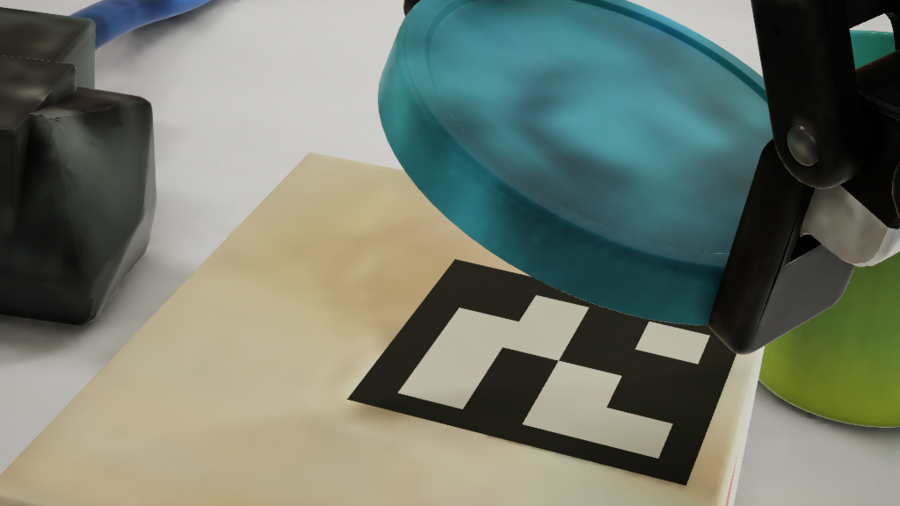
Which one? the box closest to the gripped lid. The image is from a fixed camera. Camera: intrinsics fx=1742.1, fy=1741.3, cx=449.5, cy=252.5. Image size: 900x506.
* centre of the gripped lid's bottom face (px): (601, 162)
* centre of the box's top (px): (449, 346)
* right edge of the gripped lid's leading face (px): (817, 241)
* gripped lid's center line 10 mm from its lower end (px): (627, 110)
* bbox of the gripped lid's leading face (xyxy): [377, 24, 816, 325]
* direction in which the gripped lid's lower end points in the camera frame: [-0.34, 0.75, 0.58]
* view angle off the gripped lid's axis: 60 degrees
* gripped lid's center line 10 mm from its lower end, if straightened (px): (610, 101)
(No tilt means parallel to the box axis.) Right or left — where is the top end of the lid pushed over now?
It is pushed over to the right.
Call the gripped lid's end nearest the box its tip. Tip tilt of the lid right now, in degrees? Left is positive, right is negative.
+16°
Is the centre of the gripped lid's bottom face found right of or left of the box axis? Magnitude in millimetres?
20.5 mm right
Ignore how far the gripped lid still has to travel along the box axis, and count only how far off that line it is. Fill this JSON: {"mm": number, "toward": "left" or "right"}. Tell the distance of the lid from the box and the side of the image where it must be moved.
{"mm": 20.5, "toward": "left"}
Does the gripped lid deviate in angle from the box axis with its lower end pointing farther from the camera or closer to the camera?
farther
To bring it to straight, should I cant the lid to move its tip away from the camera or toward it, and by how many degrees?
Tip toward the camera, 9°
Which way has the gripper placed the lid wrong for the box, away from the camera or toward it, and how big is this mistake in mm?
Toward the camera, 5.7 mm.
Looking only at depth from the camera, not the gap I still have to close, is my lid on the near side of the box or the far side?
It's on the near side.
